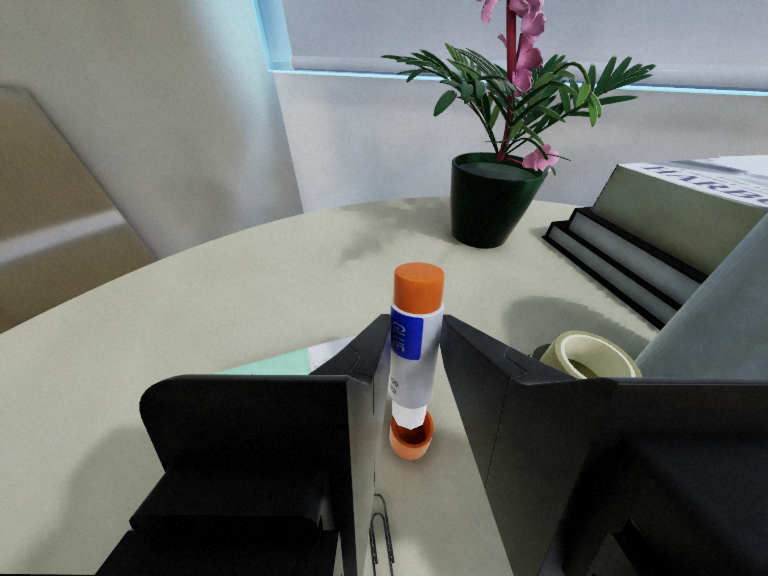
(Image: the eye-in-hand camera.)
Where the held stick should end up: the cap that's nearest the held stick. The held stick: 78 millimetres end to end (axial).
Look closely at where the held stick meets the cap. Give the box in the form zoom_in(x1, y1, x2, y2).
zoom_in(330, 310, 490, 470)
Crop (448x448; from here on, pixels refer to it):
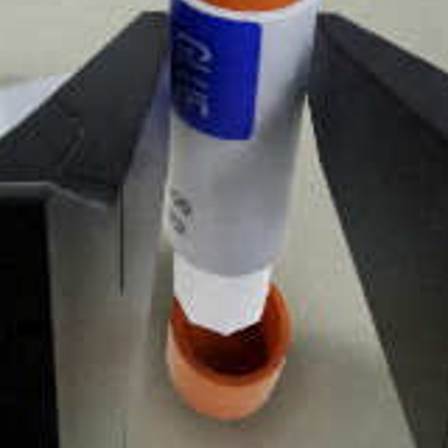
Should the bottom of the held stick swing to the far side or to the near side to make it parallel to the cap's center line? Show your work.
If it were straight, the held stick would be seen about 23° from end-on
It's seen about 37° from end-on
Its back end leans 37 - 23 = 14° to the far side, so its bottom points to the near side
So: far side
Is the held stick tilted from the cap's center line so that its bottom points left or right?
right
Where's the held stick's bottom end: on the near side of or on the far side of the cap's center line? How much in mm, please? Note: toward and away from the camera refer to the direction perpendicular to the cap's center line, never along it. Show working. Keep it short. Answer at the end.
Bottom at [221, 290], cap at [230, 320]
Gap along the axis ≈ 3.4 mm
Pushed straight in, it lands at [219, 298]
Its miss has a component of 17.6 px to the far side
Scale that way ≈ 5.67 px/mm
Offset = 17.6 / 5.67 = 3.1 mm
So: 3.1 mm to the far side
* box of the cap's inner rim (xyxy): [178, 268, 282, 377]
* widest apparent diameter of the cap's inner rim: 112 px
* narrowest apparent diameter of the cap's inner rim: 100 px
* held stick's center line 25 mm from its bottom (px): [228, 188]
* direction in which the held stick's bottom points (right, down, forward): [0.00, 0.89, 0.46]
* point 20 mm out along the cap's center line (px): [241, 270]
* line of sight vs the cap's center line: 22 deg
